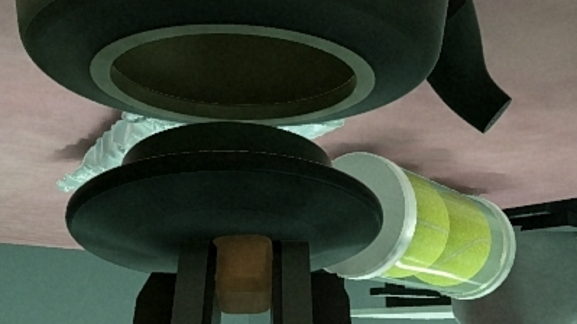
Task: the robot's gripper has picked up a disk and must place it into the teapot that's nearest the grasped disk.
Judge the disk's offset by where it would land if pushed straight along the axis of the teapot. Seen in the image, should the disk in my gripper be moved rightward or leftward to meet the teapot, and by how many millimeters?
Rightward, 0.8 mm
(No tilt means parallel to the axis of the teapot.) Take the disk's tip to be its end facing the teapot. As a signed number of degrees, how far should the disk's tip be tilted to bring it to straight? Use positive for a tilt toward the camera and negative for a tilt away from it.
+13.0°
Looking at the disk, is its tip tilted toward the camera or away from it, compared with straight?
away
